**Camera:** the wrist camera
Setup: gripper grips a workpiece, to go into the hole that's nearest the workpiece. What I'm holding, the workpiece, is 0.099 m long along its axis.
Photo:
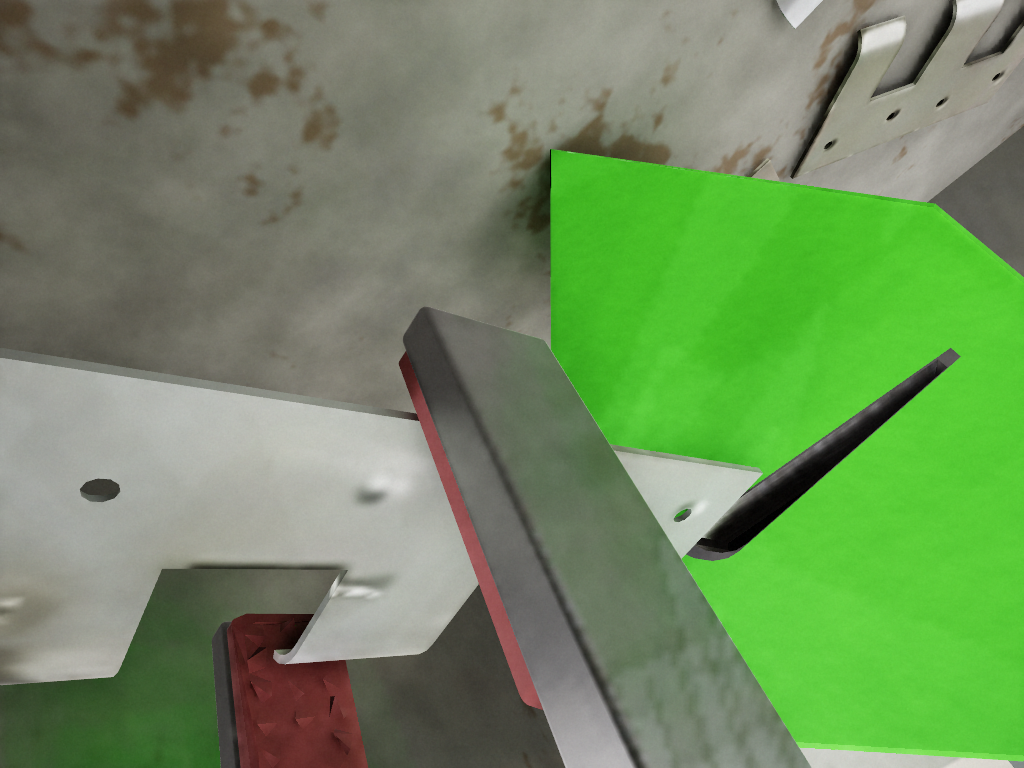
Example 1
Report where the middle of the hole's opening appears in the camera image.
(818, 468)

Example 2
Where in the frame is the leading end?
(664, 569)

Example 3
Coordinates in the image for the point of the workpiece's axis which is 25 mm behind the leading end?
(557, 568)

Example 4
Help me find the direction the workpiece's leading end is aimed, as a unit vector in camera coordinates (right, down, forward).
[0.79, 0.16, 0.59]

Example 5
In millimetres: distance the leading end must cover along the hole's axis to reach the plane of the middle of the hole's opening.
Hard to tell when looking along the axis: probably 4 to 19 mm. A side view would help.

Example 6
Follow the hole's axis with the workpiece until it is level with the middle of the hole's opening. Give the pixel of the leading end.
(680, 570)

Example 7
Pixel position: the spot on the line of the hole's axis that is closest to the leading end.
(812, 459)

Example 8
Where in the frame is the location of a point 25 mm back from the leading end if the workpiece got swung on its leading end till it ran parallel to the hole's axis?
(616, 567)

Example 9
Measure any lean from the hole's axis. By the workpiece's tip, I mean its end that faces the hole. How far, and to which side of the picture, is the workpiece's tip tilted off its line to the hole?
25° to the right

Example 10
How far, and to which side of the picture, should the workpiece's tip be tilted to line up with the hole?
25° to the left

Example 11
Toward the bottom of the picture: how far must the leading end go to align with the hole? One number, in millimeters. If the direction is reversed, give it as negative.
-17.6
